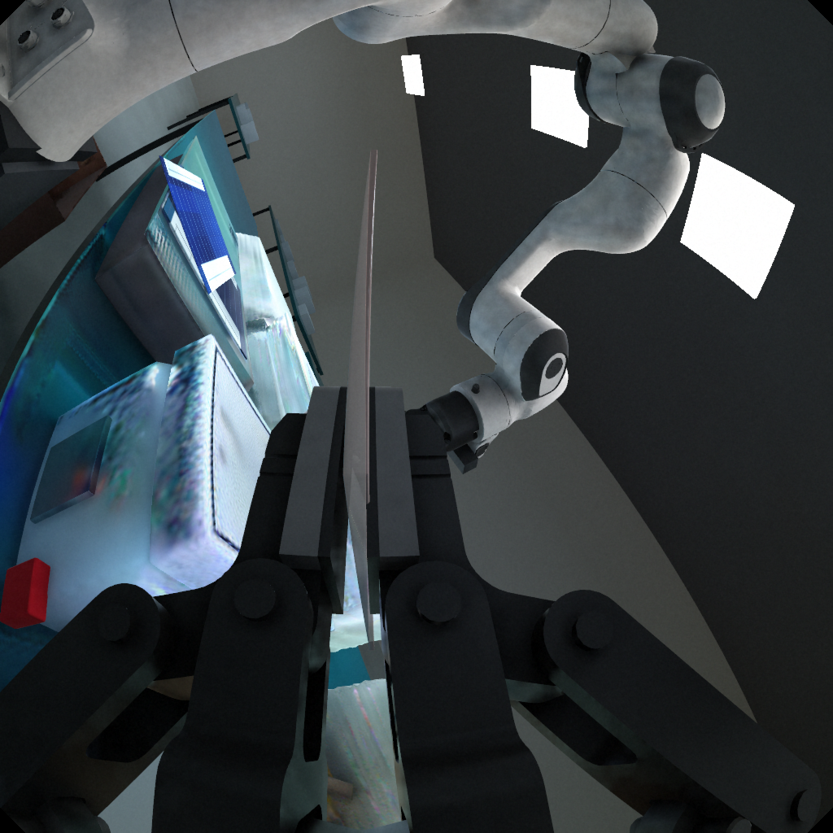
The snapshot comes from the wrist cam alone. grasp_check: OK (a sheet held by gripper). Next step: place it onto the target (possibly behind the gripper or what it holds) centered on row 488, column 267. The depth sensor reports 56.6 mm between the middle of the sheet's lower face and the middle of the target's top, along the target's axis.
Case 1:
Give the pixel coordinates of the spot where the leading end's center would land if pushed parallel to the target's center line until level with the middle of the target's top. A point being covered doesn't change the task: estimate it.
(256, 486)
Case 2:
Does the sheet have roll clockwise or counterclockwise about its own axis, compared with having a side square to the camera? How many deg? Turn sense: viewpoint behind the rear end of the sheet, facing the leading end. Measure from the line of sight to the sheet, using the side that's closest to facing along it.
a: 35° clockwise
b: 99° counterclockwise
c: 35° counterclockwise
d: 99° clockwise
a
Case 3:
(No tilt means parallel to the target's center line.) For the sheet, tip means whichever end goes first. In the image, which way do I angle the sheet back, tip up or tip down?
Tip down
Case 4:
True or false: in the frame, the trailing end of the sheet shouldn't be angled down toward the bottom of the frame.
True
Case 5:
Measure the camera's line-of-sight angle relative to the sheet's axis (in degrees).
89°
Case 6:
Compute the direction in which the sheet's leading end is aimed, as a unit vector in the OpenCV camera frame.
[-0.99, 0.00, -0.12]
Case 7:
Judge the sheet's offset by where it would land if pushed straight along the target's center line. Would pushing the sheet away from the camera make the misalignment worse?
No
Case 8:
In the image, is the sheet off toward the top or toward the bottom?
Top
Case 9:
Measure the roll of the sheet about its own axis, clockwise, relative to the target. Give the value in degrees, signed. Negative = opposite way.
-6
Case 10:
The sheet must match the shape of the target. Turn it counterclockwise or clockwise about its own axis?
Clockwise
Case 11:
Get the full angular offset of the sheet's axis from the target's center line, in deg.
22°
